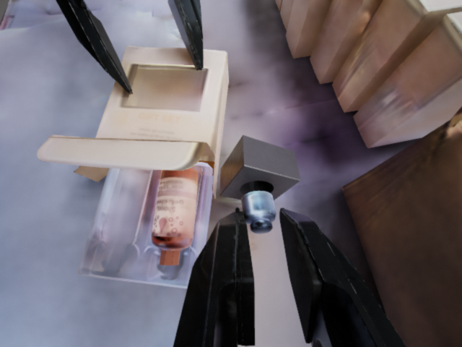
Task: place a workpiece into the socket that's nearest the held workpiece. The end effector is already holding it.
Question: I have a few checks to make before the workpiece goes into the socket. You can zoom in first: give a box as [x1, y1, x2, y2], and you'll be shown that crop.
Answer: [210, 150, 310, 250]
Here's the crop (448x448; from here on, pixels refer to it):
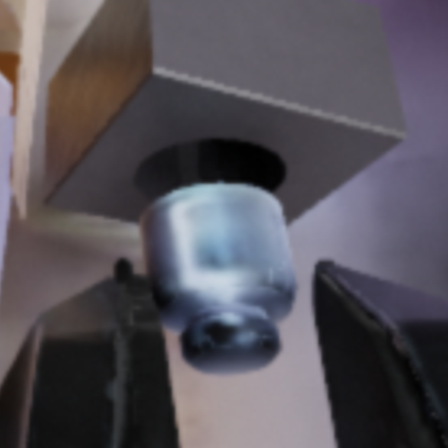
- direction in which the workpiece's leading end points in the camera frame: [-0.06, -0.79, 0.61]
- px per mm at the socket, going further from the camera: 3.9
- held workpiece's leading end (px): [209, 218]
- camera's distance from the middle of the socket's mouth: 11.6 cm
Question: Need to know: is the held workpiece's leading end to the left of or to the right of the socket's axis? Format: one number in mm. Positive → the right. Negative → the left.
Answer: -0.4
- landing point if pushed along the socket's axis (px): [206, 173]
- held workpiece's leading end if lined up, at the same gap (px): [213, 221]
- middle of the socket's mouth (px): [209, 177]
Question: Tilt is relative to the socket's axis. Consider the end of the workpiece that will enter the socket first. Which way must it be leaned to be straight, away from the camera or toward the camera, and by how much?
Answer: Toward the camera, 3°
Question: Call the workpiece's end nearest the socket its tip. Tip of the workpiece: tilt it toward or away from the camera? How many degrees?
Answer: Toward, 3°
